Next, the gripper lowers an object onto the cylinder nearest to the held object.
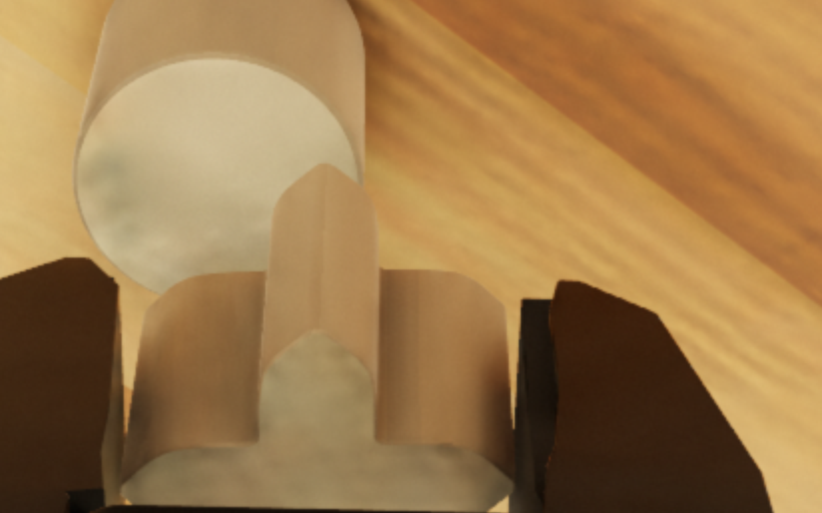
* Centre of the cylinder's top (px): (217, 186)
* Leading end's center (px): (324, 311)
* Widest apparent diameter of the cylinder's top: 294 px
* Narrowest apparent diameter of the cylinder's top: 256 px
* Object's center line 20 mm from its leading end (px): (317, 454)
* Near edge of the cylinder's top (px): (225, 53)
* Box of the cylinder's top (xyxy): [71, 54, 363, 312]
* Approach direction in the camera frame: [0.03, -0.48, 0.88]
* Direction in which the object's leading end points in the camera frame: [0.04, -0.57, 0.82]
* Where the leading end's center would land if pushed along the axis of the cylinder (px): (327, 215)
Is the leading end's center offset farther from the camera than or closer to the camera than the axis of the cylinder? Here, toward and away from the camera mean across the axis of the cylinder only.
Farther
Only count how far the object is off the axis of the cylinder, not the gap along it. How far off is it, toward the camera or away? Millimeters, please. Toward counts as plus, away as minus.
-2.3 mm
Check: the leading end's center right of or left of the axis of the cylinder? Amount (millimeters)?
Right, 11.0 mm
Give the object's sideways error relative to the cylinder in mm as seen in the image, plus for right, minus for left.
+11.0 mm
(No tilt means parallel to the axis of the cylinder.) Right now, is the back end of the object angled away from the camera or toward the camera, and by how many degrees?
Away from the camera, 6 degrees
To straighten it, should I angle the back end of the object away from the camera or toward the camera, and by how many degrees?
Toward the camera, 6 degrees
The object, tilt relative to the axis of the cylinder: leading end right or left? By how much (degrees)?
0 degrees
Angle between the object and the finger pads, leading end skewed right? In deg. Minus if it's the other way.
0
